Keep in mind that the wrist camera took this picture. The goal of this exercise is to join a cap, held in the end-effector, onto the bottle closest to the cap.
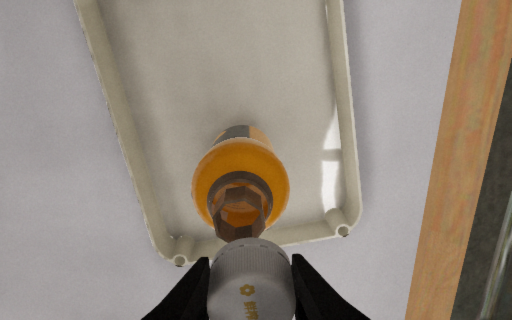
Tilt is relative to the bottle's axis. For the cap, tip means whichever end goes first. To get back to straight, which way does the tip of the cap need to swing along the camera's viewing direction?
Away from the camera
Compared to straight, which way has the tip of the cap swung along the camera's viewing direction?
Toward the camera
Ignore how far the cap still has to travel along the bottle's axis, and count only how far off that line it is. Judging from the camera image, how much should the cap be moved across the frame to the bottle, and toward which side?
5 mm toward the left
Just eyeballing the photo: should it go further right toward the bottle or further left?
It should go further left.
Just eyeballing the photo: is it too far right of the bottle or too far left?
It's too far right.
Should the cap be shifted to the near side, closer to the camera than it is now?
Yes
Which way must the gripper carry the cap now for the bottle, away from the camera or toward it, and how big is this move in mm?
Toward the camera, 5 mm.
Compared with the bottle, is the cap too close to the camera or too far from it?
Too far
